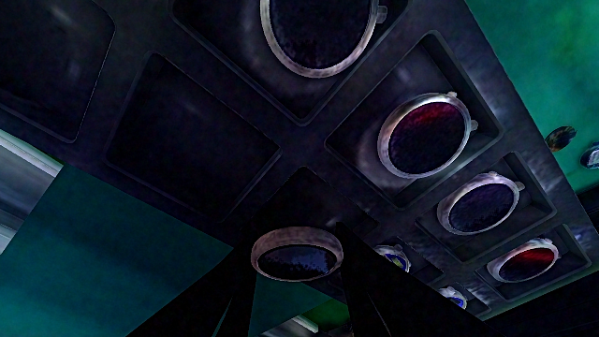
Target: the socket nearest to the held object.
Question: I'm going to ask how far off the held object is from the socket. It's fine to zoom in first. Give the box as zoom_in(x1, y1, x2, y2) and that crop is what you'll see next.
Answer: zoom_in(140, 67, 410, 337)
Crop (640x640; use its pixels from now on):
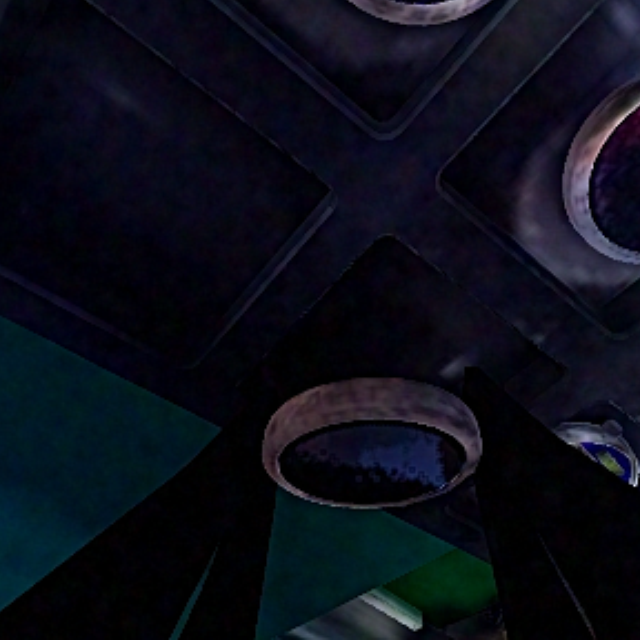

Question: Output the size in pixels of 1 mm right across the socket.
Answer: 3.9

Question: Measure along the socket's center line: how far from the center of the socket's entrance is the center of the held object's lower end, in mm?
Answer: 17 mm

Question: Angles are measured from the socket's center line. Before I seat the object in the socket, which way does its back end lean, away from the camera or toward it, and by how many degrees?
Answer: Away from the camera, by 13 degrees.

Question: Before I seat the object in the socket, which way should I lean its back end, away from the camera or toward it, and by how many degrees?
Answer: Toward the camera, by 13 degrees.

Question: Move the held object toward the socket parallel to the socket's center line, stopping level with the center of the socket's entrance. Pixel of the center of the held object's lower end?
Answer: (370, 372)

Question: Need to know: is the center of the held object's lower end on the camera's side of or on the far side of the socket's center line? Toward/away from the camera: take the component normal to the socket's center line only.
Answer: camera's side

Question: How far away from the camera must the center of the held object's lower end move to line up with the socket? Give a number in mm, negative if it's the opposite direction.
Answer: 5

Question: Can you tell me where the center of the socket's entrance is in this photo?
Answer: (402, 385)

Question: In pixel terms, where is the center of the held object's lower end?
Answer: (371, 429)

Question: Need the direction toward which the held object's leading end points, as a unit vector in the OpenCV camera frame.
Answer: [-0.04, -0.64, 0.77]

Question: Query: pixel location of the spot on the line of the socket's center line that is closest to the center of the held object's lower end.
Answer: (408, 442)

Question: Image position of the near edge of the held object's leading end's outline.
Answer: (364, 370)

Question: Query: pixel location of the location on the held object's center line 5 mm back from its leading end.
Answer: (372, 452)

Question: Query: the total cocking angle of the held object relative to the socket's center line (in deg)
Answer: 13°
